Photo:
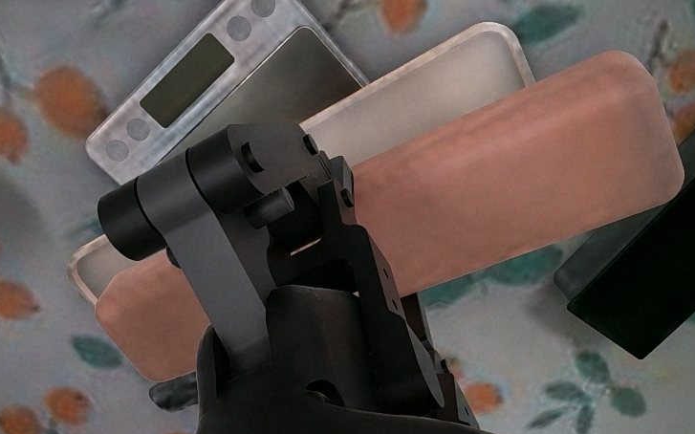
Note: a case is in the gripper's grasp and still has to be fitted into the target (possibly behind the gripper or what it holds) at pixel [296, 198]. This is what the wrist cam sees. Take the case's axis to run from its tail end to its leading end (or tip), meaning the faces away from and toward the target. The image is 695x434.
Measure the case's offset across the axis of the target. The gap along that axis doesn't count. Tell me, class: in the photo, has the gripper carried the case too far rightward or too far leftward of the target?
It has carried it too far rightward.
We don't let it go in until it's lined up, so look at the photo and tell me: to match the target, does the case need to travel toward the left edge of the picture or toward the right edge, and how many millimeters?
Toward the left edge, 19.7 mm
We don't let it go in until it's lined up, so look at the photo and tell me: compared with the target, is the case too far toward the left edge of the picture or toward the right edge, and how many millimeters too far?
Toward the right edge, 19.7 mm
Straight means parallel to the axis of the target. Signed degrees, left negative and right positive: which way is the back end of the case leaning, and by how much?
-11°
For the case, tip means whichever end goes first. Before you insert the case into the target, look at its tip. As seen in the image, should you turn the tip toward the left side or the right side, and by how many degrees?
The left side, 11 degrees
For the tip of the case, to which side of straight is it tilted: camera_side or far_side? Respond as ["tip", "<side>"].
["tip", "camera_side"]
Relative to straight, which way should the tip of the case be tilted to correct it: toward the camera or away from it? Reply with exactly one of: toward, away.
away
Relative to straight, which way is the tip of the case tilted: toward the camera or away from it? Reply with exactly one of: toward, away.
toward
